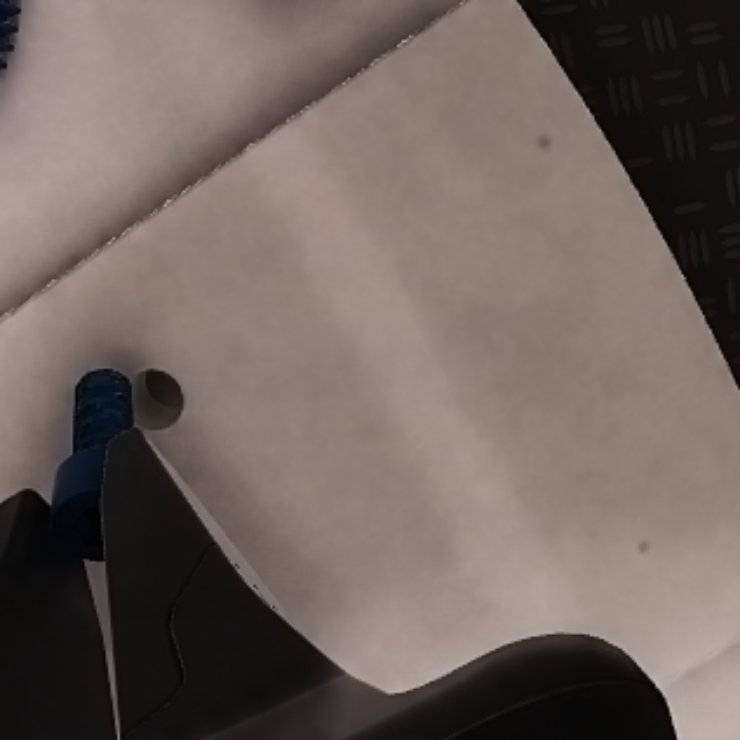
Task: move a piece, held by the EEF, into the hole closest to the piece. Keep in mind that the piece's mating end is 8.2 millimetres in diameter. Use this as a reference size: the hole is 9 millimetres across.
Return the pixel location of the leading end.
(103, 390)
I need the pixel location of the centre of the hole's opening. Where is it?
(153, 400)
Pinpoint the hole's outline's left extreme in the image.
(123, 398)
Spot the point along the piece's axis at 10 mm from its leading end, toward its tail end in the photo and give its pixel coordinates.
(103, 433)
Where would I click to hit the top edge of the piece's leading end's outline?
(103, 366)
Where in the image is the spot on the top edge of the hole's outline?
(153, 370)
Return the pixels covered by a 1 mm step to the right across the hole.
6.6
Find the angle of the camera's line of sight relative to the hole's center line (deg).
19.0°
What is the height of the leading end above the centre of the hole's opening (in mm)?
3.5 mm
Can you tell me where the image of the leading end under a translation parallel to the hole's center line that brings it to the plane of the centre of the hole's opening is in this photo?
(109, 385)
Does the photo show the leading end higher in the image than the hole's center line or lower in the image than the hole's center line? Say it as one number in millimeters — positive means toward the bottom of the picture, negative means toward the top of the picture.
-1.8
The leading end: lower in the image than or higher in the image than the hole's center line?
higher
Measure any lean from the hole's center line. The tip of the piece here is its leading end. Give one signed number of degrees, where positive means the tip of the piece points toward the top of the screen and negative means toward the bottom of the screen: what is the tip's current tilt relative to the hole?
23.1
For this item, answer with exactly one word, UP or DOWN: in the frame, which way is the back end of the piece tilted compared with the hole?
DOWN
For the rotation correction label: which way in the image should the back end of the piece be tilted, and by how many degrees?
Left, 15.3°
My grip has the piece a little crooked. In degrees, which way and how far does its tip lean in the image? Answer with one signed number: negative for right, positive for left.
15.3°
